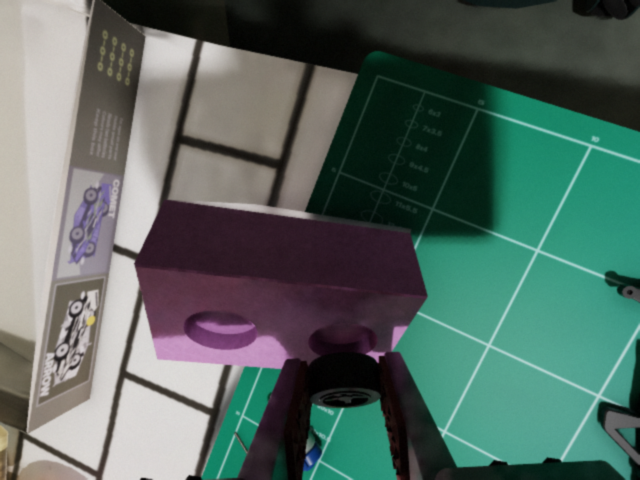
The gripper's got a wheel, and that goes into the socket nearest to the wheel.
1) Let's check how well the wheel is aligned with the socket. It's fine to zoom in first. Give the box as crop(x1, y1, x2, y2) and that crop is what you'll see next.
crop(290, 230, 460, 400)
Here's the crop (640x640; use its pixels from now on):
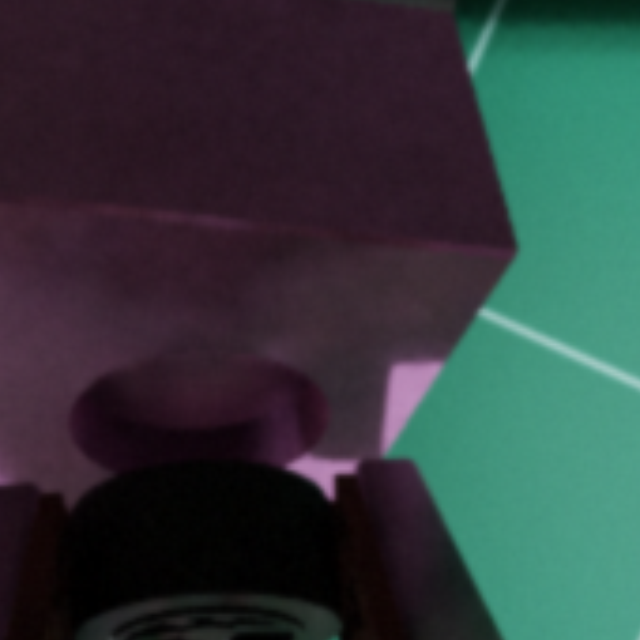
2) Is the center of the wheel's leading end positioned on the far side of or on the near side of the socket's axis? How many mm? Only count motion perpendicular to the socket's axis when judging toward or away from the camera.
6.9 mm to the near side
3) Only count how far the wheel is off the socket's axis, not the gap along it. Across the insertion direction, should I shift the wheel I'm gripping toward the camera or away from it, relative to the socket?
I should shift it away from the camera.
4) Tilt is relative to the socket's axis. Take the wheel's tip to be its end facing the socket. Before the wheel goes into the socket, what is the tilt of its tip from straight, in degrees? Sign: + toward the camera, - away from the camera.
+7°
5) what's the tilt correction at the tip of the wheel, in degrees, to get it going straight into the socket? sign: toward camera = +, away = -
-7°
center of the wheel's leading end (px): (199, 508)
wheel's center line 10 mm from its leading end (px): (207, 623)
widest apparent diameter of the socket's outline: 261 px
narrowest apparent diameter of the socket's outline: 135 px
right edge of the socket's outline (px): (329, 416)
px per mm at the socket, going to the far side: 5.1
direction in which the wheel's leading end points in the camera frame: [-0.03, -0.78, 0.63]
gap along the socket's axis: 12.6 mm
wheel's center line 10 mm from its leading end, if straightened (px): (206, 618)
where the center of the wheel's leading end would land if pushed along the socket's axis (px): (191, 387)
